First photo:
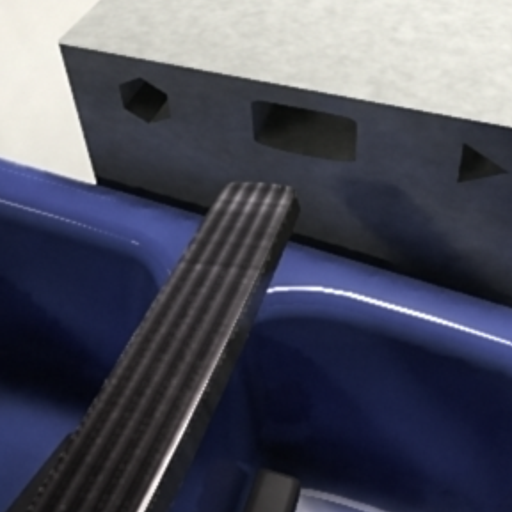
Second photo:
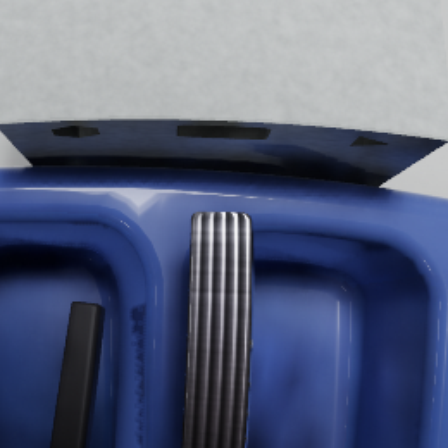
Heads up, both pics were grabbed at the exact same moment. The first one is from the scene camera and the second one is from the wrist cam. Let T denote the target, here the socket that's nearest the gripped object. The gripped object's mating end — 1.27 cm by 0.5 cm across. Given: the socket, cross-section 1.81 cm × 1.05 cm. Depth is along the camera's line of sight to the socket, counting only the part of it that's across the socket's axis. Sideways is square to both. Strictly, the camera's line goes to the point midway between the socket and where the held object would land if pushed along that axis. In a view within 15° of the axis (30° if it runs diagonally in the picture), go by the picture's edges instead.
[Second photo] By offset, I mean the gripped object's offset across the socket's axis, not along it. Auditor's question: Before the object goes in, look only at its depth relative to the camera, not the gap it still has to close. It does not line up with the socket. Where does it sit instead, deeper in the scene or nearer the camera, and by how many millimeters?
Nearer the camera, 2.0 mm
